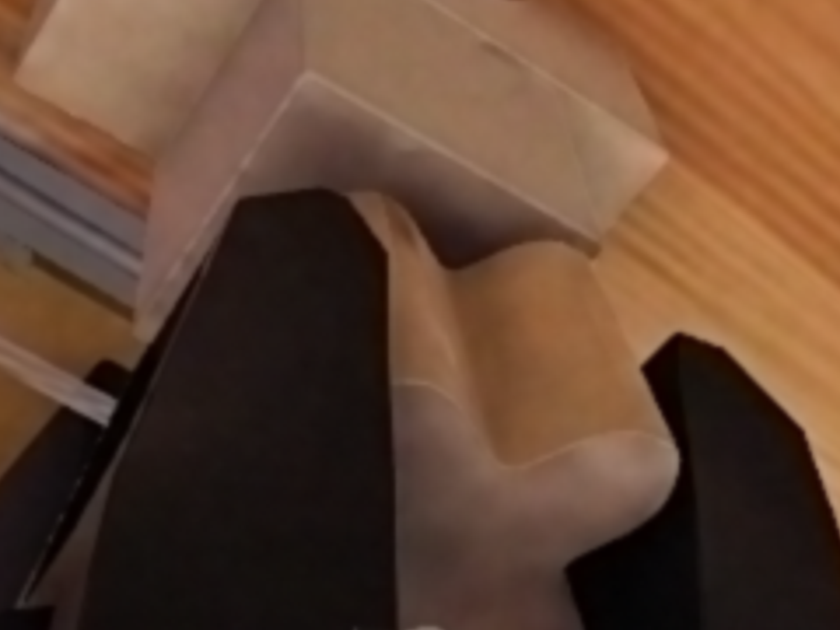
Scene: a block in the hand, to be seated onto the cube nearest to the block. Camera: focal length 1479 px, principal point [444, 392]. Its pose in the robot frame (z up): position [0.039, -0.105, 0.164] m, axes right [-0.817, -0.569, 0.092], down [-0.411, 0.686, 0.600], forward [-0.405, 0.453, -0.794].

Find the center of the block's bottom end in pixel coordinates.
[419, 340]
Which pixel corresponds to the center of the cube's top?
[366, 292]
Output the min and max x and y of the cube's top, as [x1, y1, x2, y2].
[123, 67, 612, 476]
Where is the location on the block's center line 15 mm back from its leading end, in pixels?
[444, 443]
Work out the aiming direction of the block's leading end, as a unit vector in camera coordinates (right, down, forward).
[-0.14, -0.55, 0.82]
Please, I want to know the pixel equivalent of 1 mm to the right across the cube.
11.7
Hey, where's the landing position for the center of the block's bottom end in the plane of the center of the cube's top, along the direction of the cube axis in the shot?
[415, 315]
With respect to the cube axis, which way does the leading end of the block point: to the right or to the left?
Left
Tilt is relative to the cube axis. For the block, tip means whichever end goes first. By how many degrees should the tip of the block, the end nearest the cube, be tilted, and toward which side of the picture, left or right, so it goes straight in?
3° to the right
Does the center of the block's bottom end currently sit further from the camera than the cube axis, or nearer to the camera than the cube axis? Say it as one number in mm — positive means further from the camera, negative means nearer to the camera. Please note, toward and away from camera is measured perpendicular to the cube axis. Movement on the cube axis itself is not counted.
3
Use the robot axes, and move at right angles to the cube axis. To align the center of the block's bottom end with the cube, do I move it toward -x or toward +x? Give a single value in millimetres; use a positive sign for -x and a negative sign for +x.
-5
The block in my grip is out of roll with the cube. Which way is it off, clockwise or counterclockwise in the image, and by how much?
Counterclockwise, by 14°.
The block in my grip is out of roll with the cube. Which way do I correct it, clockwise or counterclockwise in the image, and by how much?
Clockwise, by 14°.
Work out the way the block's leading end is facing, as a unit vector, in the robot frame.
[0.01, 0.07, -1.00]
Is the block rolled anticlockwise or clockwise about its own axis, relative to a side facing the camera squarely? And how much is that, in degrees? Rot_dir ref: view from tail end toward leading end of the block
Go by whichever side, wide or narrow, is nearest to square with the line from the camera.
Clockwise, 31 deg
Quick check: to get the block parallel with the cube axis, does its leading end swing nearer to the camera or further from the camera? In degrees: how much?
Nearer, 3 deg
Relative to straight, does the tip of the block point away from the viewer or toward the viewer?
away
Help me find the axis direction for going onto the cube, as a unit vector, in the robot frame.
[0.00, 0.00, -1.00]
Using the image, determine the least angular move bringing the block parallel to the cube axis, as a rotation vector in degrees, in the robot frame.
[-4, 0, 0]
